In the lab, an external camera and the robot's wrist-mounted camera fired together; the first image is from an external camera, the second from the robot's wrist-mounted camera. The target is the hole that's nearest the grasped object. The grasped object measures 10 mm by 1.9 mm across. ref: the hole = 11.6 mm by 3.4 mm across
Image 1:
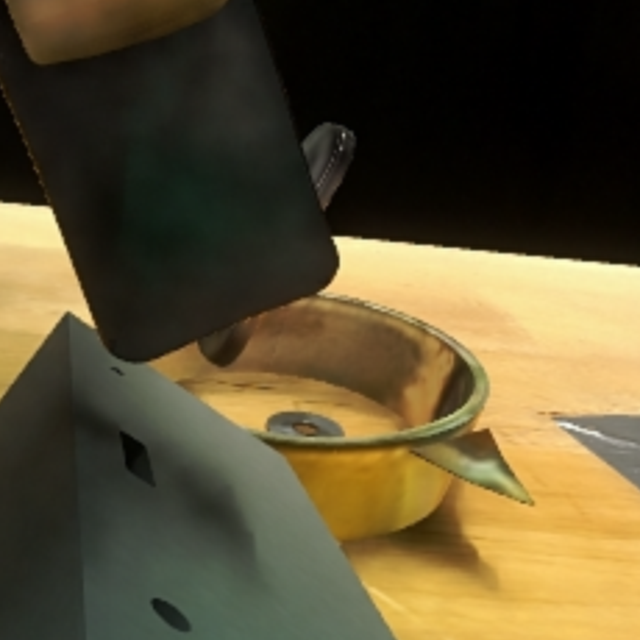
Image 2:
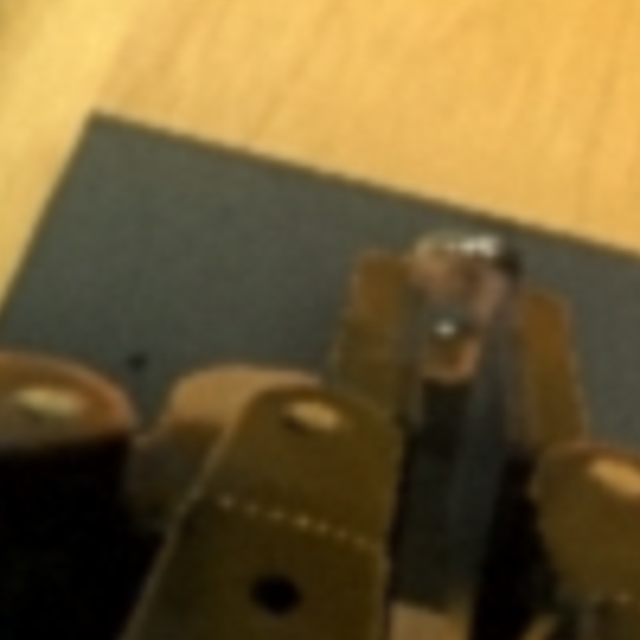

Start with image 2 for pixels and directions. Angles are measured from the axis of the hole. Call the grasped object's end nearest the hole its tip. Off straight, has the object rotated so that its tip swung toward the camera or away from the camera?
Away from the camera
